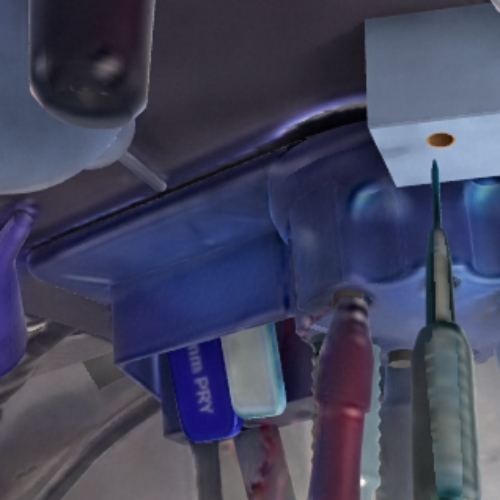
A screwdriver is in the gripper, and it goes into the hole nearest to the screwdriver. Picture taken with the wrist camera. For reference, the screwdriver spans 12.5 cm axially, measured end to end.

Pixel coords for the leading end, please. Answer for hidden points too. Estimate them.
(434, 160)
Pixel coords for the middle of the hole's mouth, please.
(440, 140)
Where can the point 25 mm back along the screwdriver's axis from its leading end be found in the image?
(439, 260)
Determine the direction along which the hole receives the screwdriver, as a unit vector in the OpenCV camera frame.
[-0.04, -0.97, 0.24]
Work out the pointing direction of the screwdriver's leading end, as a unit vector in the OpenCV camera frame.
[-0.04, -0.88, 0.48]
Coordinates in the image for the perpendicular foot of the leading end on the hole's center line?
(441, 161)
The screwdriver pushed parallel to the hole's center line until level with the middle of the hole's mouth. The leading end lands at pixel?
(433, 138)
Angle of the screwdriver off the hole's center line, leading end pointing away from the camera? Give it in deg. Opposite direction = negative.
14.6
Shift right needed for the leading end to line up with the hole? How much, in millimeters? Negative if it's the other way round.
1.4
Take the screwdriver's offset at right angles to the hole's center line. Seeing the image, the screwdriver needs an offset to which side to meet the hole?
The right
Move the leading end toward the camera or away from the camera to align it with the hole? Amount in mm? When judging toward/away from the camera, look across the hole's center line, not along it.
0.8 mm away
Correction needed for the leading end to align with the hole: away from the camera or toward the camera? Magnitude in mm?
0.8 mm away
